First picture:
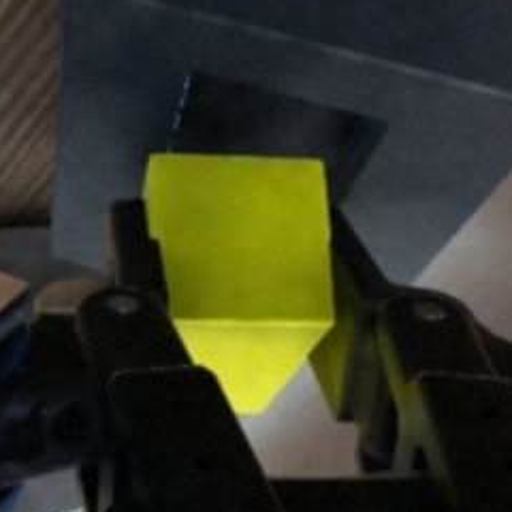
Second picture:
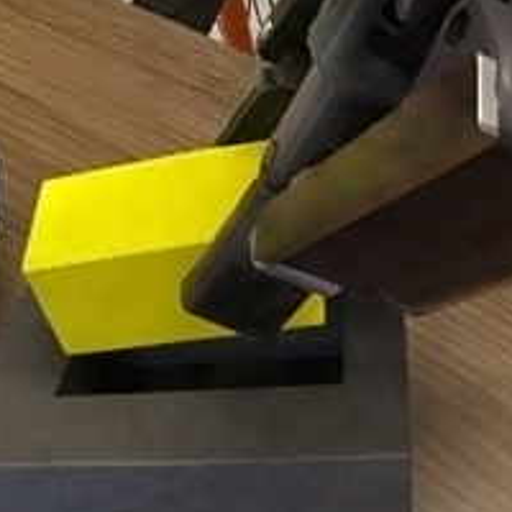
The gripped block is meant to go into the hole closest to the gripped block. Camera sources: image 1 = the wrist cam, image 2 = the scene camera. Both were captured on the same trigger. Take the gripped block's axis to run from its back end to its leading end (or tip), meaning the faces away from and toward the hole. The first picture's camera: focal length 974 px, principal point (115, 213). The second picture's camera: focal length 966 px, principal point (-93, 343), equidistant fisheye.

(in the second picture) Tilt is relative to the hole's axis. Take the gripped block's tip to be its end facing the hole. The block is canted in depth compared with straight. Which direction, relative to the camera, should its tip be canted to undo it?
Toward the camera
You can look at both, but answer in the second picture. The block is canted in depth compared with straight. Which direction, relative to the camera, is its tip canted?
Away from the camera
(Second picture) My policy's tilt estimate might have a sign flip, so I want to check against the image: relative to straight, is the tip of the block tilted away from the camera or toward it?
The tip is tilted away from the camera.
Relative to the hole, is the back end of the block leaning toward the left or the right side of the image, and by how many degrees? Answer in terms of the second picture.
Toward the left side, 6 degrees
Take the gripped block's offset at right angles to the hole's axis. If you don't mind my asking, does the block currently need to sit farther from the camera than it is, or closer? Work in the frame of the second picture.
closer
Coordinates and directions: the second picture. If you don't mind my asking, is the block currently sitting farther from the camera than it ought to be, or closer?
farther
